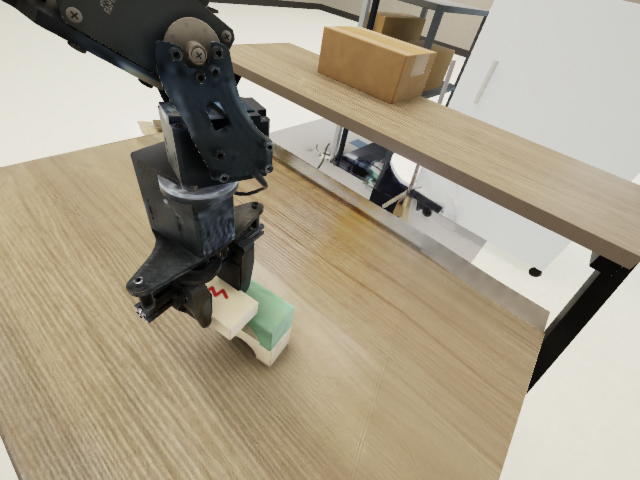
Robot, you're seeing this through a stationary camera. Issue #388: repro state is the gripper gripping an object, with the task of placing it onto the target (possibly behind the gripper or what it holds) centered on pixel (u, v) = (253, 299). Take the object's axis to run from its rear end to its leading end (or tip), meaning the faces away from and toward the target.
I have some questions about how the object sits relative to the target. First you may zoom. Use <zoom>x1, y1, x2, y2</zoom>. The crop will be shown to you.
<zoom>30, 170, 340, 480</zoom>
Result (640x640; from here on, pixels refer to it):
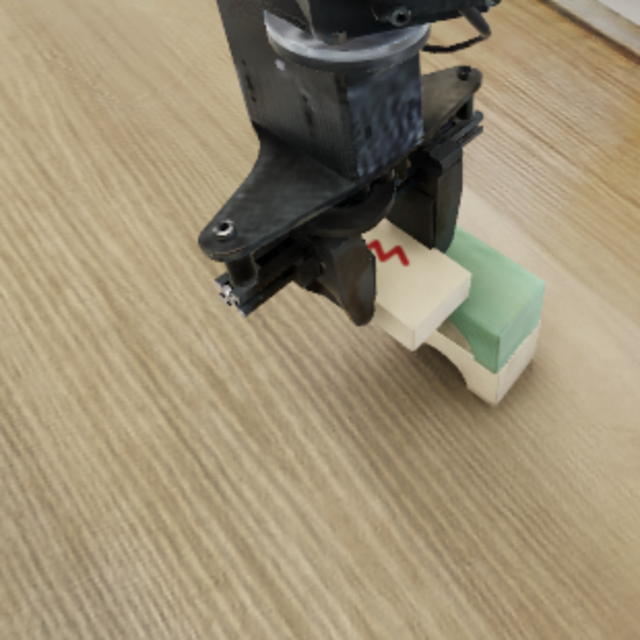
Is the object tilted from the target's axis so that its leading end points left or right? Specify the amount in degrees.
Left, 2.1°
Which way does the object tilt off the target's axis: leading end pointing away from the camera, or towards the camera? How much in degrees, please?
Away, 1.5°
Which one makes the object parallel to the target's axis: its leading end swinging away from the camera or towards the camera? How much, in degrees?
Towards, 1.5°
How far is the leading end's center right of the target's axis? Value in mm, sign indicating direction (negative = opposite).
-30
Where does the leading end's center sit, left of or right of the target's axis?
Left
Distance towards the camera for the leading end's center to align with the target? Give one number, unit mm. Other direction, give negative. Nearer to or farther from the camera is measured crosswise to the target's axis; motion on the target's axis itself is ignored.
-4
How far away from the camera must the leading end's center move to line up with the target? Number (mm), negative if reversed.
4
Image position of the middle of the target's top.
(461, 266)
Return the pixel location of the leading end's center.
(380, 277)
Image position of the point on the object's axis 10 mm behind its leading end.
(380, 261)
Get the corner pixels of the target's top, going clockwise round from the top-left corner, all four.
(373, 251), (429, 205), (548, 281), (499, 337)
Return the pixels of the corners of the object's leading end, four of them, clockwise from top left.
(289, 258), (352, 212), (469, 295), (413, 353)
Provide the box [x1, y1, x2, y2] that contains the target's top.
[373, 205, 548, 337]
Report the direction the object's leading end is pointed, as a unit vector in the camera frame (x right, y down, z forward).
[-0.21, 0.71, 0.67]
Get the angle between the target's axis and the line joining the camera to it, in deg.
36.0°
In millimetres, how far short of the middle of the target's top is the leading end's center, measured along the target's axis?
2 mm
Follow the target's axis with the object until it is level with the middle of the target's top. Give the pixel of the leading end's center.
(381, 281)
